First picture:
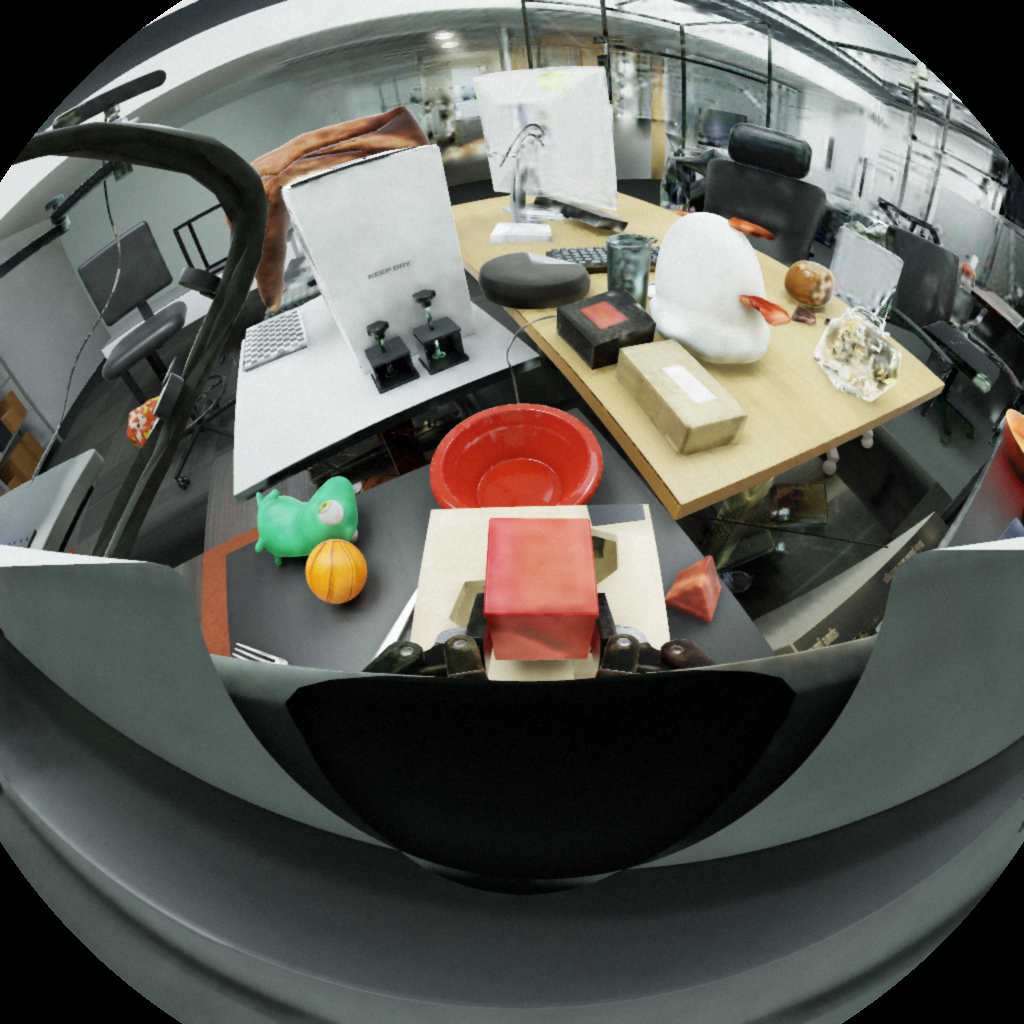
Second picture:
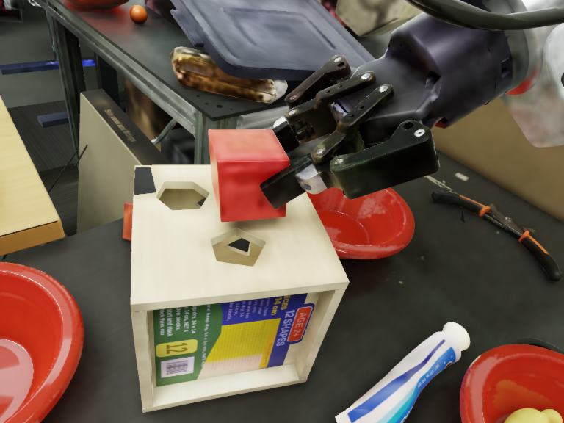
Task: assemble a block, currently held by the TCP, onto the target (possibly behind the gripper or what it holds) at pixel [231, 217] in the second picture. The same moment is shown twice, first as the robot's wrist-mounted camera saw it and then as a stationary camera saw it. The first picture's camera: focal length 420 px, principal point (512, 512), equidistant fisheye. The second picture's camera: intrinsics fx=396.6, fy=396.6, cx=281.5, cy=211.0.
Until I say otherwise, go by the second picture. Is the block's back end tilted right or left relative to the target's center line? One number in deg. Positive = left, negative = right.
1
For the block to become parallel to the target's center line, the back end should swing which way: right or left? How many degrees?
right, 1°
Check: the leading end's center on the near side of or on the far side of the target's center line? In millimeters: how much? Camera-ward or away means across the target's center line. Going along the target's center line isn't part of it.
far side, 5 mm
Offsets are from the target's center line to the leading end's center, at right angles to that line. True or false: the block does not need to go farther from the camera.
True
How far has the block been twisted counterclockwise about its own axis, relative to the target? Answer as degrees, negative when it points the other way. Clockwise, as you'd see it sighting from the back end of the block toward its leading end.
1
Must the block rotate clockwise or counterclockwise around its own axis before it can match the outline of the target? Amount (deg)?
clockwise, 1°
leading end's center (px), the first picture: (540, 616)
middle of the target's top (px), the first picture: (538, 608)
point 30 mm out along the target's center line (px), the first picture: (536, 584)
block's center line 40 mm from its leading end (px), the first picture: (537, 579)
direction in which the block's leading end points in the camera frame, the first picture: [0.09, 0.61, 0.79]
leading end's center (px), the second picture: (247, 200)
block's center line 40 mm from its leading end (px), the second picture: (252, 154)
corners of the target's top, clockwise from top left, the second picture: (133, 164), (293, 164), (352, 281), (129, 305)
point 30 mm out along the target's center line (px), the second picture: (235, 185)
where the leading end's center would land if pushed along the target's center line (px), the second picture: (245, 215)
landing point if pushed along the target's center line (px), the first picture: (541, 626)
